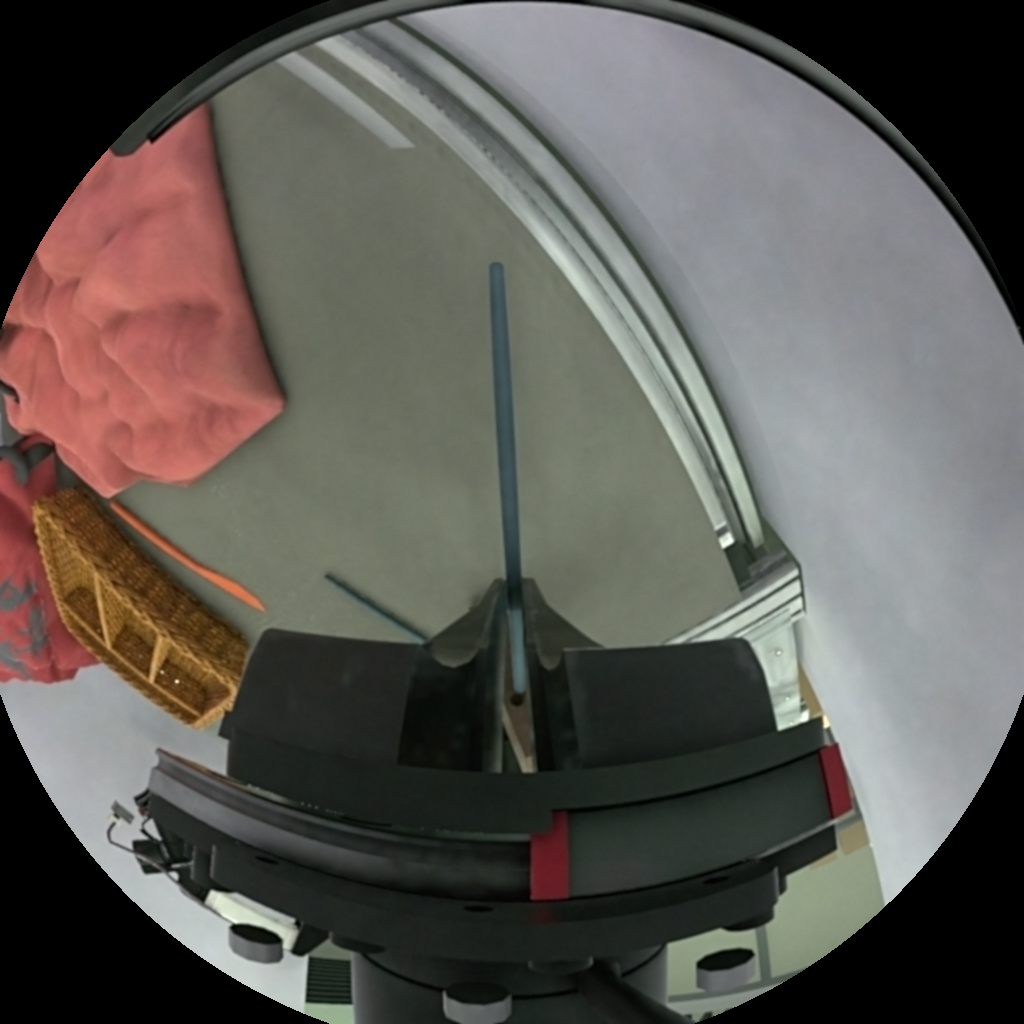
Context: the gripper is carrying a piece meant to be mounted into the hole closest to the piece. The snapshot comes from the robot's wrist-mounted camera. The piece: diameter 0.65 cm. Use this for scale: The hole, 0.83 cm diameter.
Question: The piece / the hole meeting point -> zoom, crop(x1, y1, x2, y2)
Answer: crop(470, 630, 570, 730)
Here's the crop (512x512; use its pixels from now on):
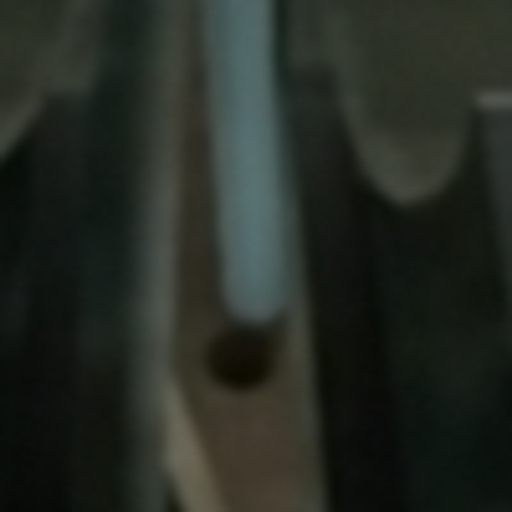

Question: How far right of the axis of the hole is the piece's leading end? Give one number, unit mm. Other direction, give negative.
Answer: 2.2

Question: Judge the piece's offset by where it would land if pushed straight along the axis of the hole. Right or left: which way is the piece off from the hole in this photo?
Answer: It's off to the right.

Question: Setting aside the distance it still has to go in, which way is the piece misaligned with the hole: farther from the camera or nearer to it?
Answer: Farther

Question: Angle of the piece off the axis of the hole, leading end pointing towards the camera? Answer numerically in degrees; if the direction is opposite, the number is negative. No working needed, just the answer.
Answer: -0.3
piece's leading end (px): x=257, y=297
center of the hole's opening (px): x=241, y=359
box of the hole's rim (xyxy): [202, 326, 280, 392]
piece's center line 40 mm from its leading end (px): x=246, y=99
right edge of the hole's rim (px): x=280, y=356
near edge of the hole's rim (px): x=243, y=392
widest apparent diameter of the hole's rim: 78 px
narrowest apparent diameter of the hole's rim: 66 px
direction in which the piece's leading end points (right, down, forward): [0.04, 0.82, 0.58]
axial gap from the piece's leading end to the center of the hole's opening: 2.9 mm
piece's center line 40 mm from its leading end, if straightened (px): x=246, y=97
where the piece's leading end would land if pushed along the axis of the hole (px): x=258, y=309
